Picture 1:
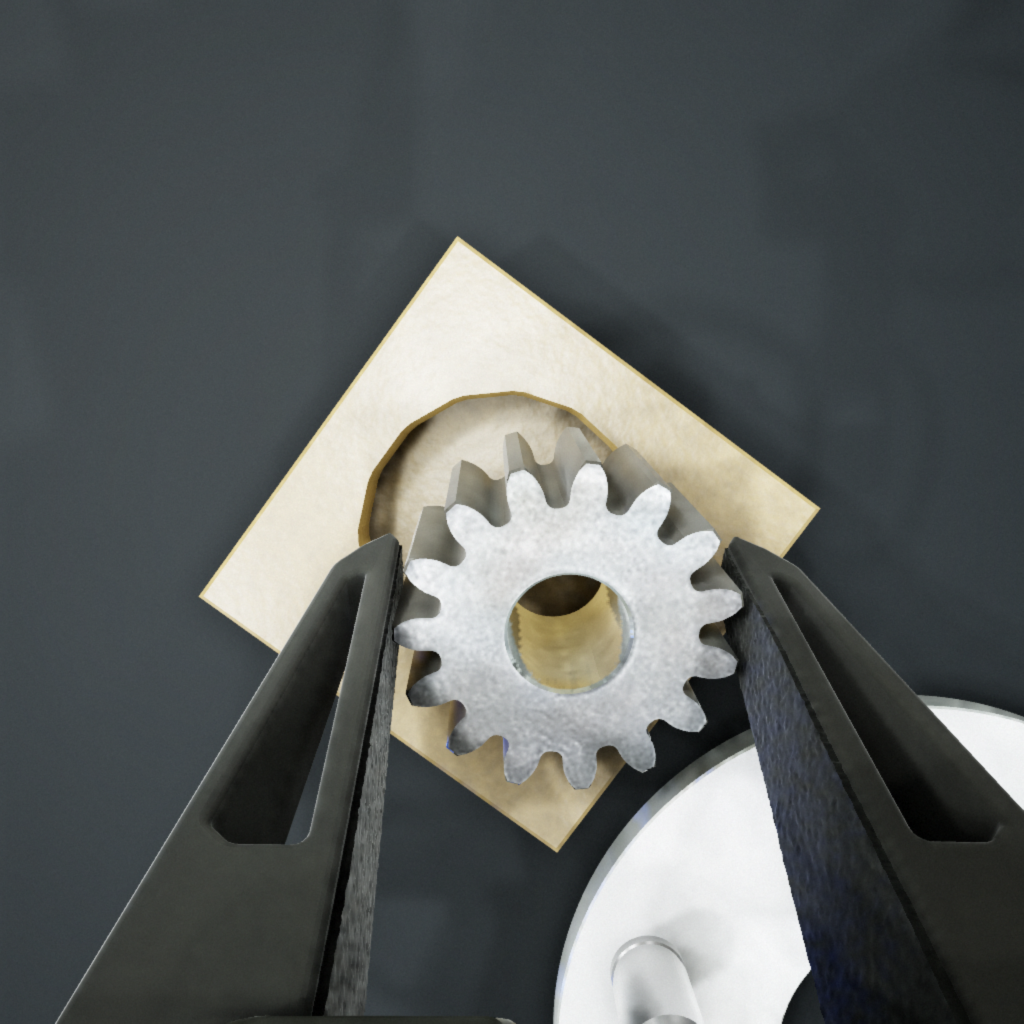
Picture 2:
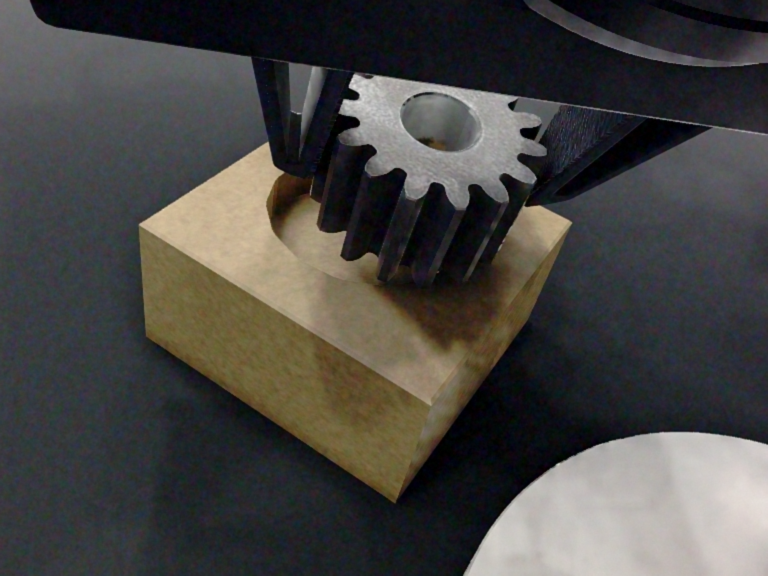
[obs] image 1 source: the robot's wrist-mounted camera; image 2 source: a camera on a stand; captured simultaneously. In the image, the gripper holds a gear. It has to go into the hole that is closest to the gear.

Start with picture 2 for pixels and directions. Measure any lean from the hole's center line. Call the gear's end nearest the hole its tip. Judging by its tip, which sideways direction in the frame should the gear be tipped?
Right
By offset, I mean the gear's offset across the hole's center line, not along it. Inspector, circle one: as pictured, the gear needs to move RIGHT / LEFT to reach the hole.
Left
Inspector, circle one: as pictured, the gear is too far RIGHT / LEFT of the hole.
Right
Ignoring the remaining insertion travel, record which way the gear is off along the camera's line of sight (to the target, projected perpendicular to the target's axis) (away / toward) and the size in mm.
Toward, 2.4 mm
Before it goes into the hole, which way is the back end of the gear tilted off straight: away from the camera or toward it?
The back end is tilted 10° toward the camera.
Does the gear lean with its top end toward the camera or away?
toward
